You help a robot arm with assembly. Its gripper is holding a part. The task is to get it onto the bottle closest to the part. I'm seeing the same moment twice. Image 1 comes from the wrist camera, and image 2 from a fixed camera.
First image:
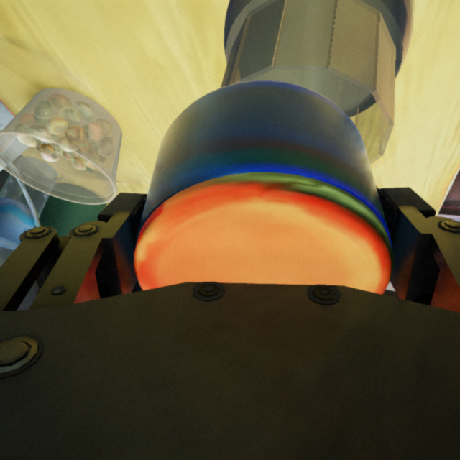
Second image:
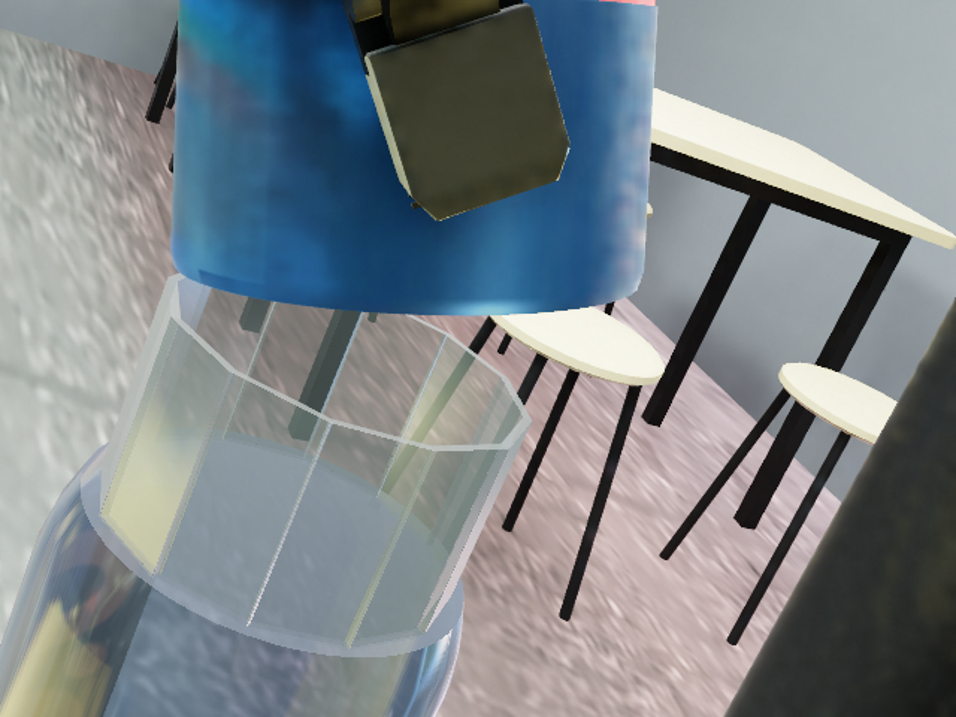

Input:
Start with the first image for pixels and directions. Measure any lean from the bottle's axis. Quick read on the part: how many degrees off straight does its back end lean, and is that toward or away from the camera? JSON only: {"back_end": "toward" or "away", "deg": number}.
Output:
{"back_end": "toward", "deg": 19}

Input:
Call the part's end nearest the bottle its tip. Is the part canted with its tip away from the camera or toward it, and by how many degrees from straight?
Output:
Tip away from the camera, 19°

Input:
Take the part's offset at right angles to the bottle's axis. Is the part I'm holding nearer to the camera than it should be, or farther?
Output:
It's farther than it should be.

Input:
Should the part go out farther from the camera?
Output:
No

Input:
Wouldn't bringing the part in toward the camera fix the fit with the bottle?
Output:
Yes

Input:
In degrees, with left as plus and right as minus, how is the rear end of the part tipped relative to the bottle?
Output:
-8°

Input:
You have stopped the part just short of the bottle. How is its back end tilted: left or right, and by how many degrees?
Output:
Right, 8°

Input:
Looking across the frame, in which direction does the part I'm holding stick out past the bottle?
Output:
To the left.

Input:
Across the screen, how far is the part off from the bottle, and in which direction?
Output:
9.8 mm to the left

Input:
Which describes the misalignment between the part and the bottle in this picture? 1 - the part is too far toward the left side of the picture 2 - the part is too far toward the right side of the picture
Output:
1
